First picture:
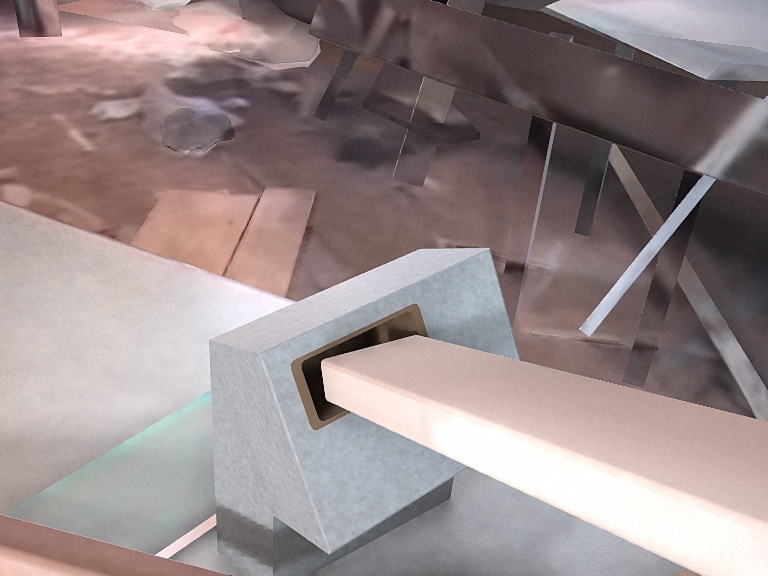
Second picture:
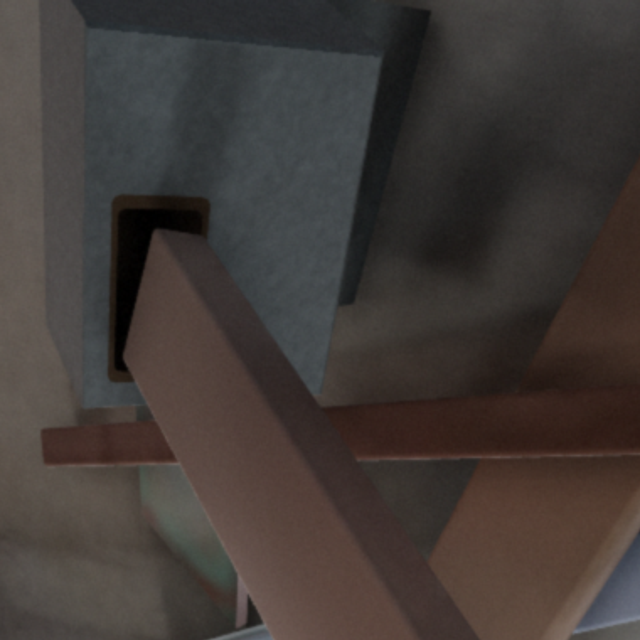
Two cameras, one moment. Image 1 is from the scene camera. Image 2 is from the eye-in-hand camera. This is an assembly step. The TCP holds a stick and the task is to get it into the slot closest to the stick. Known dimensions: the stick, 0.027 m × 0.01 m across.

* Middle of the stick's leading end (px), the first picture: (374, 367)
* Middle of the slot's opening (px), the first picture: (367, 364)
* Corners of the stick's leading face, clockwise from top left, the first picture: (320, 360), (419, 333), (424, 373), (326, 402)
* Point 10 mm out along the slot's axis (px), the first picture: (389, 369)
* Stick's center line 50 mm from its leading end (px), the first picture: (510, 413)
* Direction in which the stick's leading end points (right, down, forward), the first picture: [-0.51, -0.08, 0.86]
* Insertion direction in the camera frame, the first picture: [-0.53, -0.04, 0.85]
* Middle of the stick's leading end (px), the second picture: (163, 299)
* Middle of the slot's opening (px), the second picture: (157, 294)
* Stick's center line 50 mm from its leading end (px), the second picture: (262, 465)
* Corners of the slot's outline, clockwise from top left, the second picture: (118, 208), (203, 210), (190, 368), (113, 371)
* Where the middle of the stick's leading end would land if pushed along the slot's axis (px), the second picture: (159, 293)
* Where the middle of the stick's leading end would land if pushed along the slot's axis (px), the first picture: (368, 365)
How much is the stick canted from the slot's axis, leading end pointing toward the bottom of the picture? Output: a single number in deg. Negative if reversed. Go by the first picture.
-3
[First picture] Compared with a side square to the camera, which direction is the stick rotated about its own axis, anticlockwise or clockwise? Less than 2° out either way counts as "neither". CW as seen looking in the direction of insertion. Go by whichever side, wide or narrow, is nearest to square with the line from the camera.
Anticlockwise
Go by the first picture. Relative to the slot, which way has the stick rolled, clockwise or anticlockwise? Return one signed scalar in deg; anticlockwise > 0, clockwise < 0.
-10
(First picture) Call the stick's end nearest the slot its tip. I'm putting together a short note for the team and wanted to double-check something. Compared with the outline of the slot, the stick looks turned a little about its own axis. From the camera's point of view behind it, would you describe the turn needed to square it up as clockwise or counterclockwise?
Counterclockwise
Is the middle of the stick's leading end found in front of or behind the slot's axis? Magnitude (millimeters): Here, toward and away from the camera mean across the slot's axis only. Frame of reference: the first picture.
Behind, 0.4 mm
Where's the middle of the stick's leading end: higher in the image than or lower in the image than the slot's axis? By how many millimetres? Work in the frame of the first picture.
Lower, 0.2 mm
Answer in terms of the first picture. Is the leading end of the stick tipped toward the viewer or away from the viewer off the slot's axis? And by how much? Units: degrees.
Away, 1°
